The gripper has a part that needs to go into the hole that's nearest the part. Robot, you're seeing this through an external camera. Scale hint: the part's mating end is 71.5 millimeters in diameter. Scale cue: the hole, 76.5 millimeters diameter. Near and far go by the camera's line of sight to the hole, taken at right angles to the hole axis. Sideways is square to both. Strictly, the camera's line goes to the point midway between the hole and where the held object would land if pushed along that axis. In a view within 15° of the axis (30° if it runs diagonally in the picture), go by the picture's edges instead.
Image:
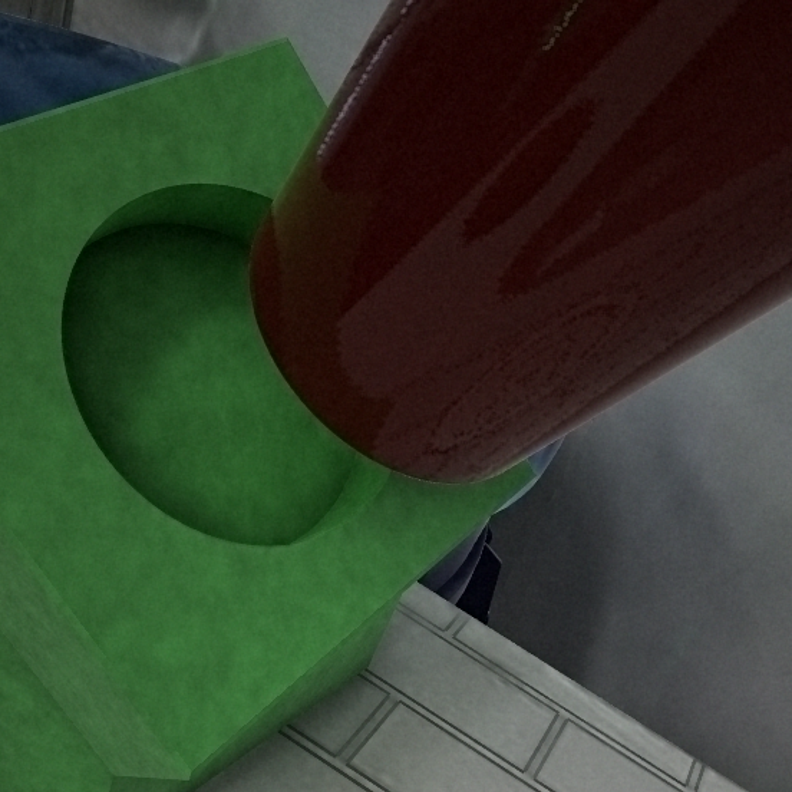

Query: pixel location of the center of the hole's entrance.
(255, 363)
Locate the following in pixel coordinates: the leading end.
(404, 334)
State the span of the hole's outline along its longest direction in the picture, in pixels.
388 px
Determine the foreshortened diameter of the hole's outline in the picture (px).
316 px
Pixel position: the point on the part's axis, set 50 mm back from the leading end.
(562, 177)
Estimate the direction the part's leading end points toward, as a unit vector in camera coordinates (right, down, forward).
[-0.61, 0.38, 0.70]
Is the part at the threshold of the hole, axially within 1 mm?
No
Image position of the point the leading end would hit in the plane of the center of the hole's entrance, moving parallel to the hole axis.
(343, 367)
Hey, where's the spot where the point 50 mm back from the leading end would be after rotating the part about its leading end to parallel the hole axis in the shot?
(575, 242)
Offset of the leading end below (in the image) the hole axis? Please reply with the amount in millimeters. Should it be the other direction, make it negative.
+9.8
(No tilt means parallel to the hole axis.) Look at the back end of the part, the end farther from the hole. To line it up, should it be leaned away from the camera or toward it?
Toward it
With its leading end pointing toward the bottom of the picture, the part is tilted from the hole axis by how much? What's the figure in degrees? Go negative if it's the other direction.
+11.8
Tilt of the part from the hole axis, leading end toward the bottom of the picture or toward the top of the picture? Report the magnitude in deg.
Down, 11.8°
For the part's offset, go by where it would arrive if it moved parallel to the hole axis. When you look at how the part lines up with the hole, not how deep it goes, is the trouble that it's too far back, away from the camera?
Yes
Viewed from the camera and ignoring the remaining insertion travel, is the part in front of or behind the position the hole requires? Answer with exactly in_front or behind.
behind
